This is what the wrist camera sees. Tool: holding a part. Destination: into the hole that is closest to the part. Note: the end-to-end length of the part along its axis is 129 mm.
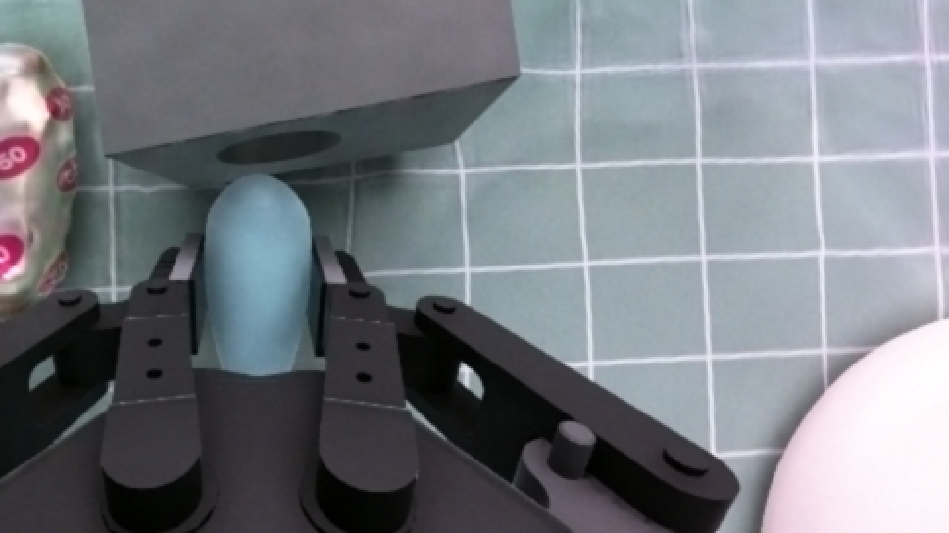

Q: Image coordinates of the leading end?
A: (258, 175)
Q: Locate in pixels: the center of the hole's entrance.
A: (278, 149)
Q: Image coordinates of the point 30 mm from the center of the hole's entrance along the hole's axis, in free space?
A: (293, 251)
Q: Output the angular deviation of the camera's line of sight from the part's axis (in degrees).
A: 80
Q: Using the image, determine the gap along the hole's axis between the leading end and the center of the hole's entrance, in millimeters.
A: 6.3
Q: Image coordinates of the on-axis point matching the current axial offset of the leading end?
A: (281, 170)
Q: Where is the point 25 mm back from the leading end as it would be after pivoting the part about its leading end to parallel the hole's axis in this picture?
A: (270, 258)
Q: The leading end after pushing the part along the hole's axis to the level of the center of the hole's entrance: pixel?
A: (255, 154)
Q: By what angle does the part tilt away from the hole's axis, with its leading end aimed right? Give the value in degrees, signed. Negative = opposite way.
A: 8
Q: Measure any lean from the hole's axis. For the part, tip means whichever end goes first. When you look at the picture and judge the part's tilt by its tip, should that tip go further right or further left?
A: The tip should go further left.
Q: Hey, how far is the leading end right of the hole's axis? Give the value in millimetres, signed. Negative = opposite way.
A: -7.0
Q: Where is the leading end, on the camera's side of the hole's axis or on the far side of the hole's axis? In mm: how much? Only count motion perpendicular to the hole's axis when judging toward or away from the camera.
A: Hard to tell from this view: probably between 0.0 mm and 11.0 mm to the far side. I'd look again from closer, or from another side.
